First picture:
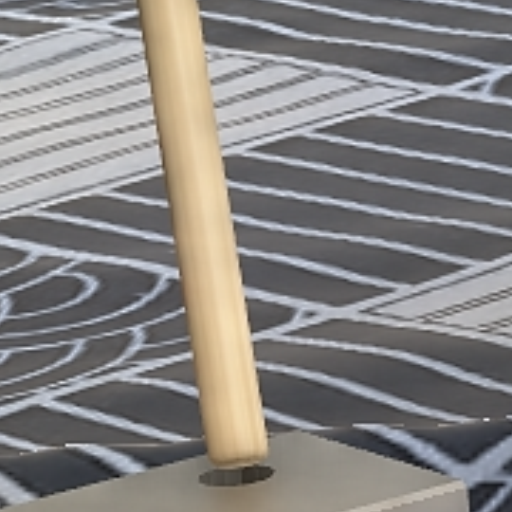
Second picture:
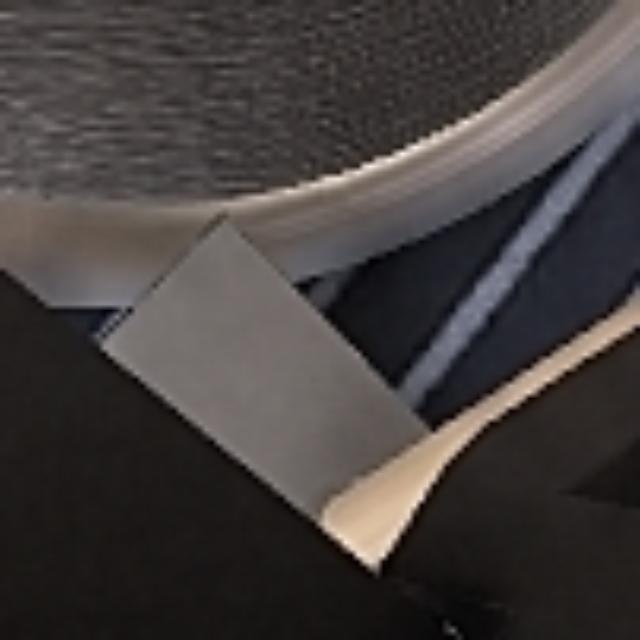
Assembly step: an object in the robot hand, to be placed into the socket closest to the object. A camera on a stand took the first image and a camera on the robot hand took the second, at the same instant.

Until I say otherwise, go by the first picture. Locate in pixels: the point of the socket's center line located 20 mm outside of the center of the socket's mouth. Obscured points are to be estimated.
(210, 237)
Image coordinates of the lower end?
(239, 463)
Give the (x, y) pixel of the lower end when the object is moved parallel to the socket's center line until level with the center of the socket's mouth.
(241, 474)
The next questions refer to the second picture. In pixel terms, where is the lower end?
(349, 534)
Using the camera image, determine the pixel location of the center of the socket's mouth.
(345, 529)
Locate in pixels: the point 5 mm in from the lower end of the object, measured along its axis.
(382, 513)
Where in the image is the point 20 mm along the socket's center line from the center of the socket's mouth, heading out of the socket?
(346, 503)
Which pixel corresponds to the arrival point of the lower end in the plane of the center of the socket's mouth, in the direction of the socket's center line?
(349, 535)
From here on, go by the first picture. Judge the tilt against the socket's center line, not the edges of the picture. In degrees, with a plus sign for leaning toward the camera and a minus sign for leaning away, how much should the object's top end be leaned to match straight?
+26°
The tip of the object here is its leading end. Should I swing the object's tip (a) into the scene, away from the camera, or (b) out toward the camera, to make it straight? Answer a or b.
a
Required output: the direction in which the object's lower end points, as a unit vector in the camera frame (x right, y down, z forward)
[0.14, 0.97, -0.19]
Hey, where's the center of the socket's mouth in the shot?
(236, 475)
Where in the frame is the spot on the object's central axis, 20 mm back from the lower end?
(202, 225)
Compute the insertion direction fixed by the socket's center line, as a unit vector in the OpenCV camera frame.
[0.12, 0.96, 0.25]
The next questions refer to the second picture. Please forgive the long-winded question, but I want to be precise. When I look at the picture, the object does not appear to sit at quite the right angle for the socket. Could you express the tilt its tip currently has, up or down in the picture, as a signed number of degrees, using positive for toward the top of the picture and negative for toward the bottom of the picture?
-11°
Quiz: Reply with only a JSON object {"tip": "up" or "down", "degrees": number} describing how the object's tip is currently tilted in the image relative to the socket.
{"tip": "down", "degrees": 11}
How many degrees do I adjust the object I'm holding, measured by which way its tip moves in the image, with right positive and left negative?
23°
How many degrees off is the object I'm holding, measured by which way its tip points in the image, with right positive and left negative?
-23°
